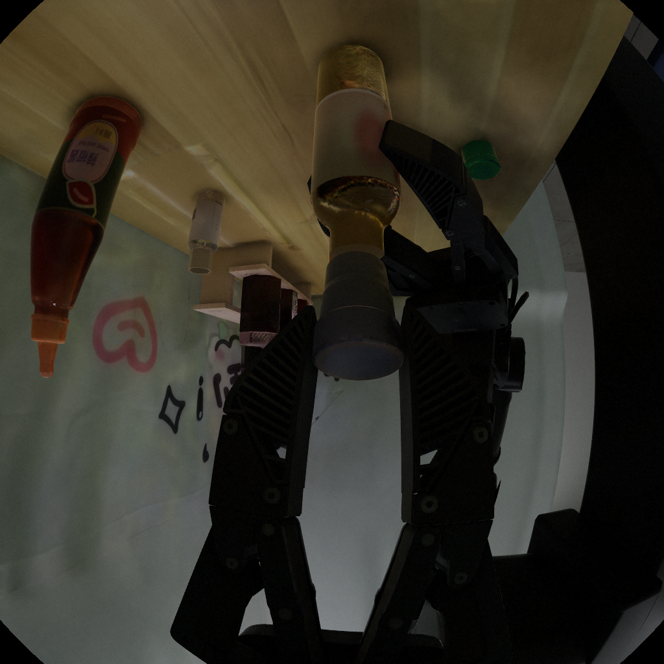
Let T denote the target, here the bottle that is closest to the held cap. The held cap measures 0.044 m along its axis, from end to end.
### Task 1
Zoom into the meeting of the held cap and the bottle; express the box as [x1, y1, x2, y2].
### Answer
[210, 220, 430, 440]
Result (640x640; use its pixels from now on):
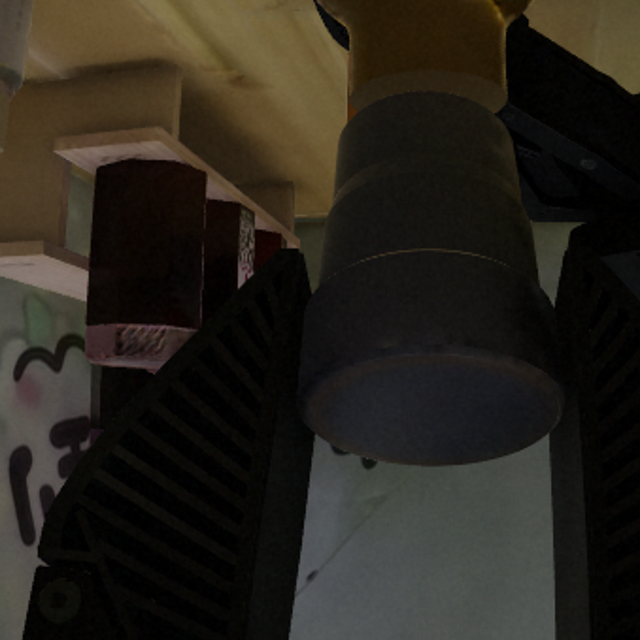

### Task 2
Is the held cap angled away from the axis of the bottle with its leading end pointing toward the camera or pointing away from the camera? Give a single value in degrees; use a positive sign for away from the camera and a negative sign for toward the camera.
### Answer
25

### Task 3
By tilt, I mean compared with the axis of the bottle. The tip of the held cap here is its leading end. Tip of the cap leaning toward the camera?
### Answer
No

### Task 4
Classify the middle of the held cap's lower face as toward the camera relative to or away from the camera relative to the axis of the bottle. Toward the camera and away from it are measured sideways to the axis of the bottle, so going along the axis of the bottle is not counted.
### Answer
Toward

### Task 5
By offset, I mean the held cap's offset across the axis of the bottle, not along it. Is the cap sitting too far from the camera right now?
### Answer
No

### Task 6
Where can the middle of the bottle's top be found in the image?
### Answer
(428, 100)

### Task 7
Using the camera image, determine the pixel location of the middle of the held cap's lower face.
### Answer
(425, 152)

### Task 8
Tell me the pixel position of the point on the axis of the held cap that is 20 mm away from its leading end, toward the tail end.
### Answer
(427, 259)

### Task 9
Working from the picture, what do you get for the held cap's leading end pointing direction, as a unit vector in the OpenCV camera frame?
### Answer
[0.04, -0.85, 0.53]

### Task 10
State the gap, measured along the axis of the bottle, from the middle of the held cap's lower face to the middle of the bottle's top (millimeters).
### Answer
10.3 mm

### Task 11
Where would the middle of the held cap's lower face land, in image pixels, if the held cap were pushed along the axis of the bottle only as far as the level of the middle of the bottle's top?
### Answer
(425, 89)
